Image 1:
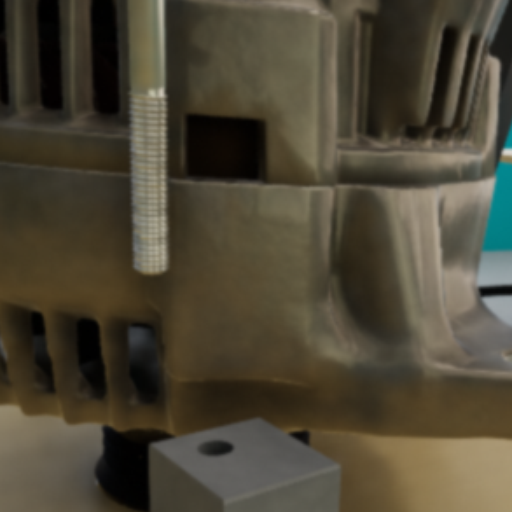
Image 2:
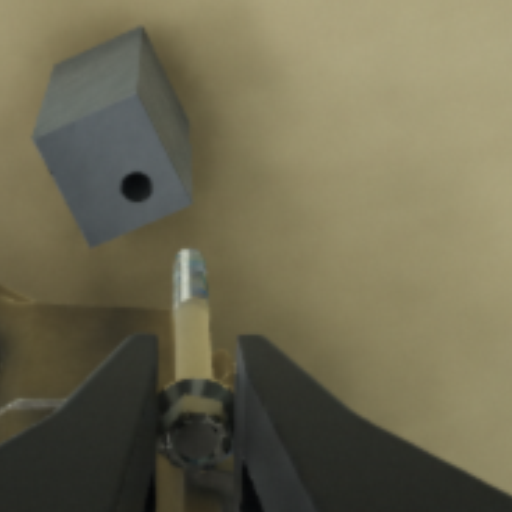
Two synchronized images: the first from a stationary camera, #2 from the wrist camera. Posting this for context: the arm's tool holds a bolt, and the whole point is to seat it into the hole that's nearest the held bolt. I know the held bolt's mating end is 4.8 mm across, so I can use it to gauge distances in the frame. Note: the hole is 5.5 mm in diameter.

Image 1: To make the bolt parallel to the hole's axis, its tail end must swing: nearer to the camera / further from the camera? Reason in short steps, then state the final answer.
If it were straight, the bolt would be seen about 78° from end-on
It's seen about 72° from end-on
Its tail end leans 78 - 72 = 6° nearer to the camera, so its leading end points further from the camera
So: further
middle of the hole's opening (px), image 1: [215, 448]
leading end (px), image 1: [151, 271]
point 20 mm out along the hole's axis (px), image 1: [215, 322]
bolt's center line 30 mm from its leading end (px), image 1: [147, 47]
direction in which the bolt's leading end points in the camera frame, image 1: [-0.12, 0.92, 0.38]
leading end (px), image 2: [189, 262]
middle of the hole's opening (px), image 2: [136, 187]
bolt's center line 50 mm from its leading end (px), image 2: [194, 390]
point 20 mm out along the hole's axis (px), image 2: [133, 232]
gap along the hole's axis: 27.1 mm
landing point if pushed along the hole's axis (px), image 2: [187, 198]
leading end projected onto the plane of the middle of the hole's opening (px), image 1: [155, 446]

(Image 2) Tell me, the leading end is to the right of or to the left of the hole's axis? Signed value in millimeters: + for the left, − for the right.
-8.7

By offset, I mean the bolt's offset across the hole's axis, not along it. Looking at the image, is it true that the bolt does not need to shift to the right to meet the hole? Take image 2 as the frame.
Yes

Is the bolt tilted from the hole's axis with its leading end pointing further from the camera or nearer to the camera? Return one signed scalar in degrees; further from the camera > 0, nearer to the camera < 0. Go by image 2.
+7

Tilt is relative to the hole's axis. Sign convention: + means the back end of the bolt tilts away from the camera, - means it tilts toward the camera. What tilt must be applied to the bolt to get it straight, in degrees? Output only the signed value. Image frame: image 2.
+7
